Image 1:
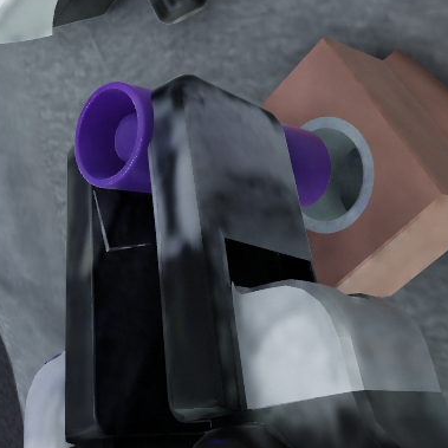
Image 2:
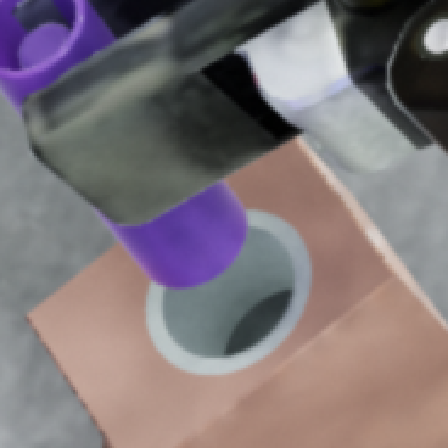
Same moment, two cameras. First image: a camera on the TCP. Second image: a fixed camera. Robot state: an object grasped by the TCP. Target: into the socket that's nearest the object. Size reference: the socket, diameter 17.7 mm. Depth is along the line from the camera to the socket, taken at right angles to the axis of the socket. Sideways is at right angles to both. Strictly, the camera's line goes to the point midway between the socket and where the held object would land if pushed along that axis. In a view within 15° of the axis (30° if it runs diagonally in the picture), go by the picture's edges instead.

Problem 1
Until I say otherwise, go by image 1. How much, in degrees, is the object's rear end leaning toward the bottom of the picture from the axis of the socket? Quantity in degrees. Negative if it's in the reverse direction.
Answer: 0
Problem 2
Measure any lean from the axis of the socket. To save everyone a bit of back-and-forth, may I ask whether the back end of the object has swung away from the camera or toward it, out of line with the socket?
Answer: Toward
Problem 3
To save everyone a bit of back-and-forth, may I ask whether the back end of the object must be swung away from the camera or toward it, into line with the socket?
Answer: Away
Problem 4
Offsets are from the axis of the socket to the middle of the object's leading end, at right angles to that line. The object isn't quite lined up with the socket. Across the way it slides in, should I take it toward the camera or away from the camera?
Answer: away
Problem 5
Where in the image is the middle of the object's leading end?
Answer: [297, 168]
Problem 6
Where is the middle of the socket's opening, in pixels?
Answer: [323, 173]
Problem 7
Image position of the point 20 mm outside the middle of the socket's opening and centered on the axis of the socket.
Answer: [253, 160]
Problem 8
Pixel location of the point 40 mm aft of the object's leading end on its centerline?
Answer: [132, 138]
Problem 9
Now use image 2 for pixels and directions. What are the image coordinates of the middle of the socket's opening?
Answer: [228, 291]
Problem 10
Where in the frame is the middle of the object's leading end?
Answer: [193, 239]
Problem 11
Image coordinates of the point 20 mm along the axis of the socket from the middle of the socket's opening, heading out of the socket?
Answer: [154, 217]
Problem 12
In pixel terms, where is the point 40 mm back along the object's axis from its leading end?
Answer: [46, 49]
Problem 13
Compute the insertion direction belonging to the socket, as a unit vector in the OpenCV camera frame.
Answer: [0.36, 0.39, 0.85]
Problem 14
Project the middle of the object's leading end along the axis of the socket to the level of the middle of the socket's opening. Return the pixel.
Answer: [231, 277]
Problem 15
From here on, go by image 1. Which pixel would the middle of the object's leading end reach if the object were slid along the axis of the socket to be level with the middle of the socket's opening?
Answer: [331, 174]
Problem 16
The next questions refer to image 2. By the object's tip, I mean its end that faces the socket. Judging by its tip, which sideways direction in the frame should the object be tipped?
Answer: Right
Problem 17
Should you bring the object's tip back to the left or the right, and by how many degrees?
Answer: The right, 4°
